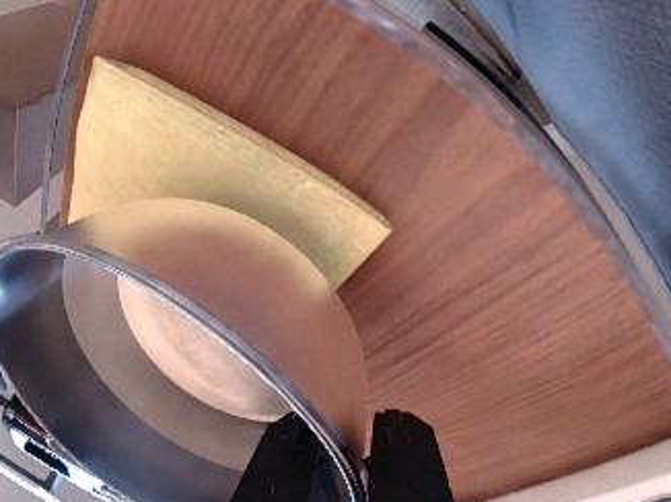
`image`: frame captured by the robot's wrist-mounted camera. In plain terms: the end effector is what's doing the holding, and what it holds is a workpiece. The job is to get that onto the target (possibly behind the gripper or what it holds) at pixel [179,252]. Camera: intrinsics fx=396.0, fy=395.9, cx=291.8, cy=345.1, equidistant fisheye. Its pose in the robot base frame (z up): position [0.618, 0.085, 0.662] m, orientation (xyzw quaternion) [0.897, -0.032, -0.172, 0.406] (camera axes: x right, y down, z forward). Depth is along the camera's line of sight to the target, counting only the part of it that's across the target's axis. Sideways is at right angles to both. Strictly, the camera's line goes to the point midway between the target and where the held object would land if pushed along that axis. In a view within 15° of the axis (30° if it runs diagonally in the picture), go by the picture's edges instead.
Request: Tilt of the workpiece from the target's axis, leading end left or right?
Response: Right
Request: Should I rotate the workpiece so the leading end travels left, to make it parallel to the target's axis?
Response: Yes
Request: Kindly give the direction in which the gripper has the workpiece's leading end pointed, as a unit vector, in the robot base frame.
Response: [0.04, -0.14, -0.99]
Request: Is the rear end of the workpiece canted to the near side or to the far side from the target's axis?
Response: Near side
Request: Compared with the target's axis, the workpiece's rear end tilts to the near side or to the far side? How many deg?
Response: Near side, 4°
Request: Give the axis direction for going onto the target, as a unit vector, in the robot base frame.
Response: [0.00, 0.00, -1.00]
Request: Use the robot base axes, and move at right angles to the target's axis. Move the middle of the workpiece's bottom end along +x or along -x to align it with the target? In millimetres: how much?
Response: -x, 19.8 mm
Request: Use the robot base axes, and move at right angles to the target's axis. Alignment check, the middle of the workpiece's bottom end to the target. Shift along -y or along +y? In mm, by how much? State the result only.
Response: +y, 17.7 mm
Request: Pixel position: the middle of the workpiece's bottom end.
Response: [220, 331]
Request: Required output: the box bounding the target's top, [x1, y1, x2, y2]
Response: [63, 54, 395, 381]
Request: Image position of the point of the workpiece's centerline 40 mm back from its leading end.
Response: [151, 423]
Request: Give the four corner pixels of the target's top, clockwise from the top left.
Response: [90, 54], [395, 230], [245, 381], [63, 273]
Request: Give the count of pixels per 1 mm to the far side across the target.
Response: 1.9
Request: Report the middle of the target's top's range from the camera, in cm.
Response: 14.3 cm
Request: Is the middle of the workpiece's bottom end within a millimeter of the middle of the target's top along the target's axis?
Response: No
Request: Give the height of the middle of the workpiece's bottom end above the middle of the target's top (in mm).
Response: 20.1 mm
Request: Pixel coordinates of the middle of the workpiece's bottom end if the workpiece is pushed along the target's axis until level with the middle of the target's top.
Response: [242, 290]
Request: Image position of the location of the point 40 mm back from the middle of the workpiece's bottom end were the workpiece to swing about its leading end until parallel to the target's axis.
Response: [165, 436]
